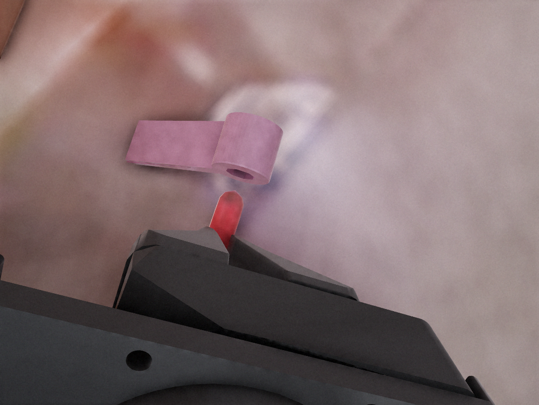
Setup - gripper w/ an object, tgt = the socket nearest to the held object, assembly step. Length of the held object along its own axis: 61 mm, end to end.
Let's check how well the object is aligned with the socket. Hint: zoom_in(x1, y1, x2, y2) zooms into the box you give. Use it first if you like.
zoom_in(190, 140, 290, 240)
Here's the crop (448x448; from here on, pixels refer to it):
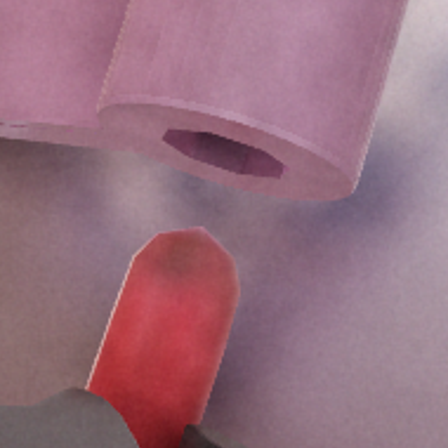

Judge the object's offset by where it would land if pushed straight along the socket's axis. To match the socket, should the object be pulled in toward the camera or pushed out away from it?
Pulled in

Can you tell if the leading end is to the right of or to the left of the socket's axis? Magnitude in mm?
0.3 mm left

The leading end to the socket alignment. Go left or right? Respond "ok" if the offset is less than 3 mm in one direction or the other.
ok

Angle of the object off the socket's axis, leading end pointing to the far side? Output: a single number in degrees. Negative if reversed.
-15

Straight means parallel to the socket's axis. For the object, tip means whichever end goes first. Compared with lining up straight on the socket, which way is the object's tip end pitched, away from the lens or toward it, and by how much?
Toward the lens, 15°
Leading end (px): (200, 225)
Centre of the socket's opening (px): (225, 154)
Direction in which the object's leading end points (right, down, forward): [0.30, -0.95, -0.05]
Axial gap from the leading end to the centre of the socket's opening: 5.4 mm
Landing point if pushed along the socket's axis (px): (219, 164)
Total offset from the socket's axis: 4.0 mm
